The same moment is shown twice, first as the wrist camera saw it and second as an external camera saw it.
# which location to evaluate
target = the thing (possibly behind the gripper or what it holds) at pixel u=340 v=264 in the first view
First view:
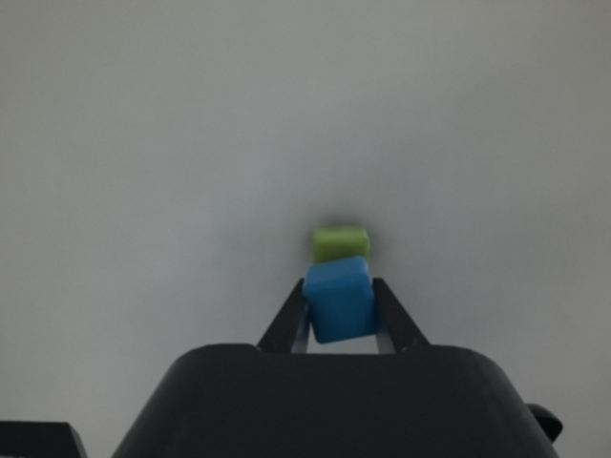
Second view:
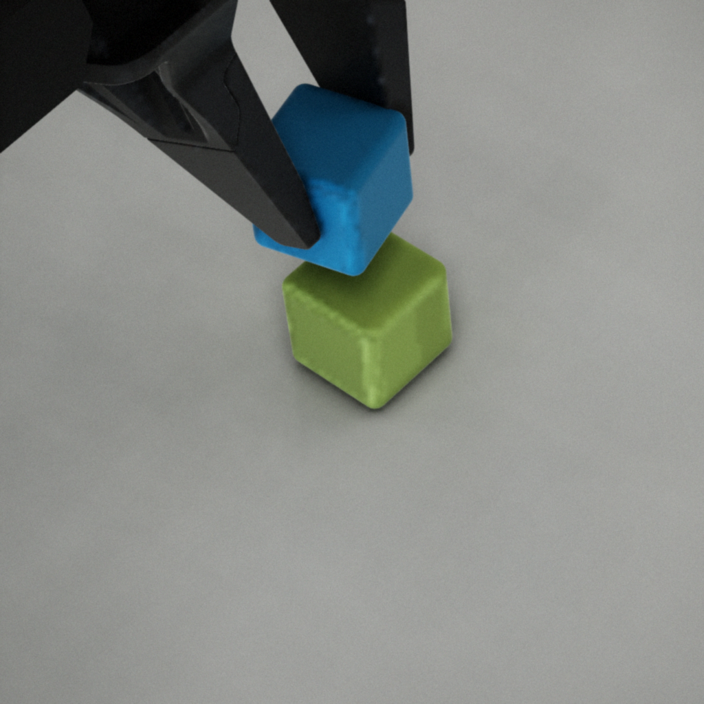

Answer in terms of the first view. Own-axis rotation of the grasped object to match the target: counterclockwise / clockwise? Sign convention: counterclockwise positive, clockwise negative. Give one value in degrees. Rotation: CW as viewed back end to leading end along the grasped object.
-14
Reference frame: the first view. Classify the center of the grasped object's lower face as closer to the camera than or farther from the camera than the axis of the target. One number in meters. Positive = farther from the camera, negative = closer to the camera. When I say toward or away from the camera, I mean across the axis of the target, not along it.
0.0064
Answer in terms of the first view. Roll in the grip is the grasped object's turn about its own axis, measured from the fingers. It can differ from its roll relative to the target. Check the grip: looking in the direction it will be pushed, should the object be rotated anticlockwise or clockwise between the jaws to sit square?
It should be rotated clockwise between the jaws.
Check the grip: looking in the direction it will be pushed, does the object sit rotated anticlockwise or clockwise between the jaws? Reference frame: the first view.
It sits rotated anticlockwise between the jaws.
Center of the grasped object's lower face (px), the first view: (340, 285)
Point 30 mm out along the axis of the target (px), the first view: (341, 289)
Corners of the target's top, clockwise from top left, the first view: (313, 238), (368, 239), (366, 289), (313, 288)
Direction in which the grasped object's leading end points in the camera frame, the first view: [0.08, -0.24, 0.97]
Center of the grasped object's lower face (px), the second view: (335, 223)
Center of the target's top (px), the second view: (362, 270)
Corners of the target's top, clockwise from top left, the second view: (279, 279), (359, 209), (446, 262), (366, 334)
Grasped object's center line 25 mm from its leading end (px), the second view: (323, 138)
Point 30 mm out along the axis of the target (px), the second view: (349, 171)
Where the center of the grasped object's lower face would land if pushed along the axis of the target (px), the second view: (339, 257)
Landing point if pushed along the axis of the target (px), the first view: (340, 277)
